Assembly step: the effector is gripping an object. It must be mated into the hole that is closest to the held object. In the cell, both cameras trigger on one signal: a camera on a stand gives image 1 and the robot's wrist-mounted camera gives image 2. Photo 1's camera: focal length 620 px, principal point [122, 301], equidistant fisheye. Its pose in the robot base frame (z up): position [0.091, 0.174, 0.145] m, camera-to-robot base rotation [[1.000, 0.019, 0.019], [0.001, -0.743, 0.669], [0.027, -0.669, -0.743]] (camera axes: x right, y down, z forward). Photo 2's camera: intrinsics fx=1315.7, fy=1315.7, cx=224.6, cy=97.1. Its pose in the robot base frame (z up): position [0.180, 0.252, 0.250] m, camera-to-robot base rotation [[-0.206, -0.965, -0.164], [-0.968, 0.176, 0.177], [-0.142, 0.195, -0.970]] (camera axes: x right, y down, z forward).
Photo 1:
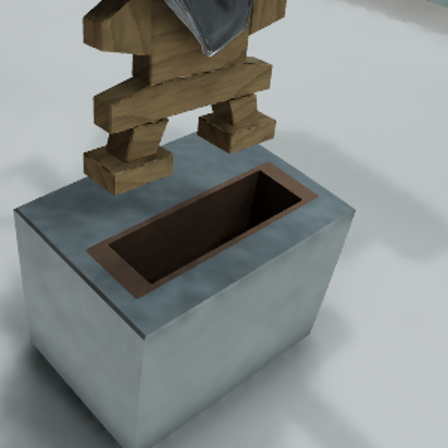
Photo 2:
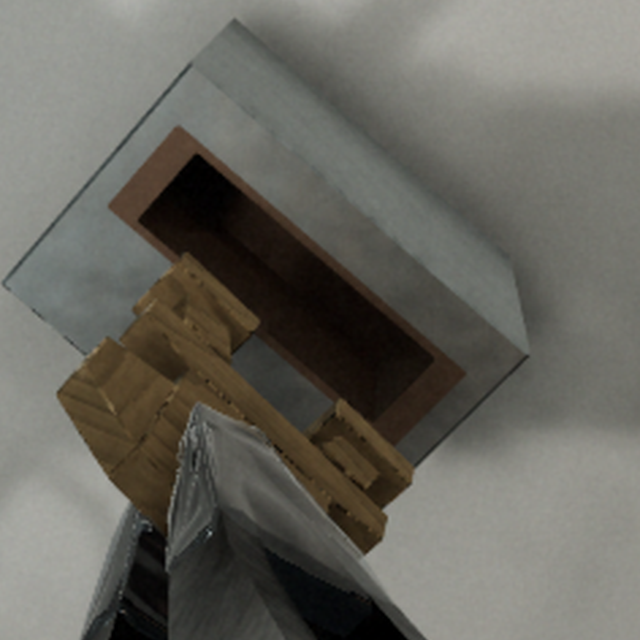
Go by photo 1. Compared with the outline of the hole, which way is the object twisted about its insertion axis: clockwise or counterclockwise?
It's twisted clockwise.
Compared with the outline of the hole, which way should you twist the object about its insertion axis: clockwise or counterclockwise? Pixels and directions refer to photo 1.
Twist it counterclockwise.
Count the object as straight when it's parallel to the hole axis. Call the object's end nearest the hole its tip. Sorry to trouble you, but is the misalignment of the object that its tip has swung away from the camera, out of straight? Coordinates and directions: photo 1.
No
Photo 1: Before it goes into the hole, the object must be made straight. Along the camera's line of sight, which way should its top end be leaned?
Toward the camera
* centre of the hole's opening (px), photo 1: [212, 220]
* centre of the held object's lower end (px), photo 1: [185, 154]
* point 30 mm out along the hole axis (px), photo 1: [229, 110]
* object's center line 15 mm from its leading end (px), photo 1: [190, 90]
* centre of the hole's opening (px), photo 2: [285, 289]
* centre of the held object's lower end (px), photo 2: [276, 381]
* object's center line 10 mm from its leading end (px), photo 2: [262, 412]
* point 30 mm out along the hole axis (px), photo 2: [264, 362]
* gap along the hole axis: 17.7 mm
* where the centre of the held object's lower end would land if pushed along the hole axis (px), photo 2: [288, 337]
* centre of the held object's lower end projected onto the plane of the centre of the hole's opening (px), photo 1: [178, 215]
